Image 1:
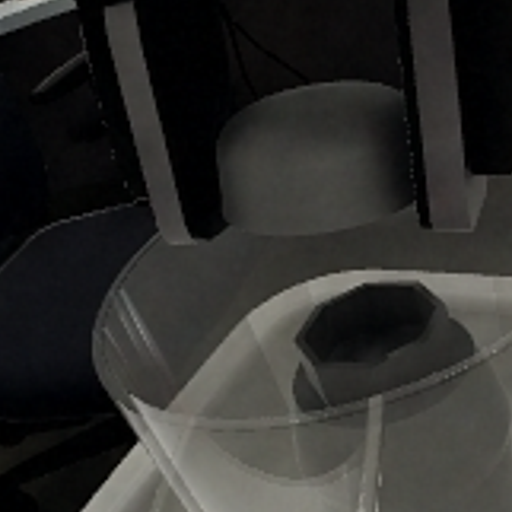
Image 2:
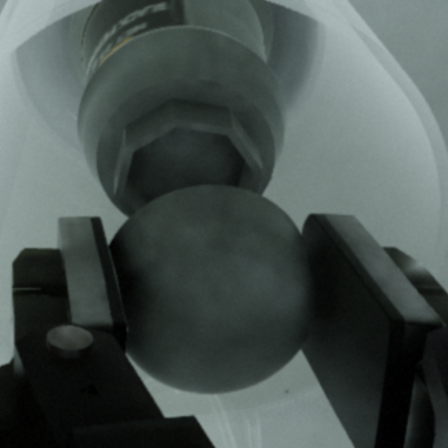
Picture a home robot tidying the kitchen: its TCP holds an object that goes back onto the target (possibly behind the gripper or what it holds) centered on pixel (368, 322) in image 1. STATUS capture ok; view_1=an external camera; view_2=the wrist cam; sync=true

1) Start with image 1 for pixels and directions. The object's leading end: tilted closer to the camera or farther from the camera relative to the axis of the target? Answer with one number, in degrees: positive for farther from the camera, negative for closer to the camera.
-1

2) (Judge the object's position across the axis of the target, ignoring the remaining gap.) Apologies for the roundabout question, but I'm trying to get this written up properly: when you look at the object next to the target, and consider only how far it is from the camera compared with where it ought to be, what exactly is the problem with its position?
It's too close to the camera

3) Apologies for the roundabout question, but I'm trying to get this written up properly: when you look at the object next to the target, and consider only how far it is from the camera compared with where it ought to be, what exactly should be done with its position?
Move it farther from the camera

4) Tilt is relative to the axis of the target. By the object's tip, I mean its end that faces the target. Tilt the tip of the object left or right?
Right

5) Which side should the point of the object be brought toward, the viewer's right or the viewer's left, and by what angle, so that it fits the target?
The viewer's right, 7°
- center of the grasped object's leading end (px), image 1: (327, 187)
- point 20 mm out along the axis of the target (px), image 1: (333, 214)
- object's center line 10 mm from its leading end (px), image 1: (315, 122)
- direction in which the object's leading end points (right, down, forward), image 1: [0.14, 0.77, 0.62]
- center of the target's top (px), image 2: (187, 184)
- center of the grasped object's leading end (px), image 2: (203, 277)
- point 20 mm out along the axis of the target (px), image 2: (195, 248)
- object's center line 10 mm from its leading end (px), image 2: (216, 313)
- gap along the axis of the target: 25 mm
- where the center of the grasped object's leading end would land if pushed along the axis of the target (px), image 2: (193, 193)
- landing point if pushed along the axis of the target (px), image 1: (372, 327)

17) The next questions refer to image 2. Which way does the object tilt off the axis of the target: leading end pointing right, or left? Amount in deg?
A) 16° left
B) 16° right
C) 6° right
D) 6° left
D

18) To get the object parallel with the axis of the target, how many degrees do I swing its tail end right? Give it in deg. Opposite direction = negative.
-6

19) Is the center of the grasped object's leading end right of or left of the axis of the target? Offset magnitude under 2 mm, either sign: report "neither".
neither

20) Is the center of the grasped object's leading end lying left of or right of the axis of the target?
right
